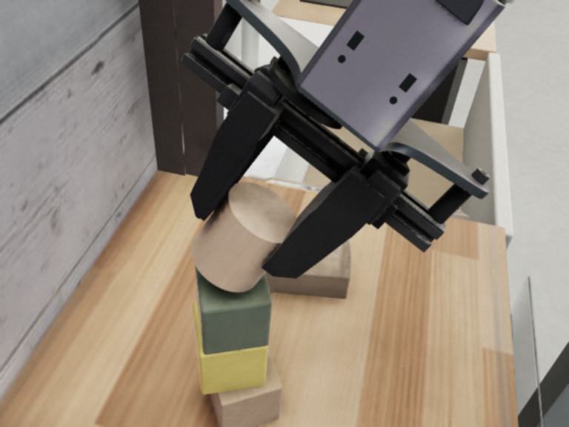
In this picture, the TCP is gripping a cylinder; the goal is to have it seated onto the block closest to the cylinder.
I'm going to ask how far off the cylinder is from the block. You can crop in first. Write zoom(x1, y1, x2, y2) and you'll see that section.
zoom(140, 160, 310, 330)
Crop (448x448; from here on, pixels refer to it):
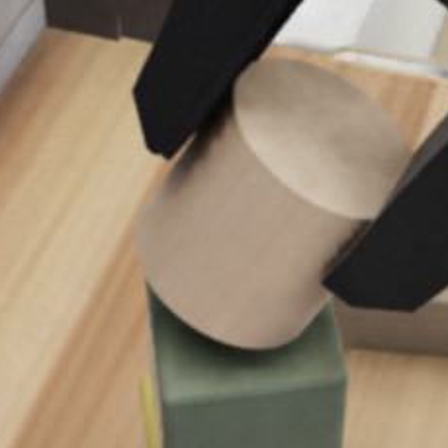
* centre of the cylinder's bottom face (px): x=225, y=266
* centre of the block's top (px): x=243, y=312
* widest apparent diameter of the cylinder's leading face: 201 px
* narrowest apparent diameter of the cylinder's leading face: 129 px
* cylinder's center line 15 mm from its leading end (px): x=277, y=199
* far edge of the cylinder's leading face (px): x=225, y=196
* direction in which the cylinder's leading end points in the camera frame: [-0.53, 0.65, 0.54]
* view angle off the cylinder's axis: 50°
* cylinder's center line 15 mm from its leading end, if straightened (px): x=224, y=190
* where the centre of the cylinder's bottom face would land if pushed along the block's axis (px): x=225, y=304

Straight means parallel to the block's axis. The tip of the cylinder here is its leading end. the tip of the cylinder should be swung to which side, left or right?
right

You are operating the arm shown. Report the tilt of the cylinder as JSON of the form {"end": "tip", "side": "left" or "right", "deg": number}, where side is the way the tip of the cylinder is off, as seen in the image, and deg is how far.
{"end": "tip", "side": "left", "deg": 29}

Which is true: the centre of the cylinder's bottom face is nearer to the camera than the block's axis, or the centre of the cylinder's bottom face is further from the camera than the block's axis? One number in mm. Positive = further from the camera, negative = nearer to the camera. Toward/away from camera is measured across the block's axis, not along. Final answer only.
1

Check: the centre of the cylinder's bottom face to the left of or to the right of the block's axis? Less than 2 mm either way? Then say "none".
left

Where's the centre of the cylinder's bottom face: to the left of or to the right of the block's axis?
left
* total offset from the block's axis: 3 mm
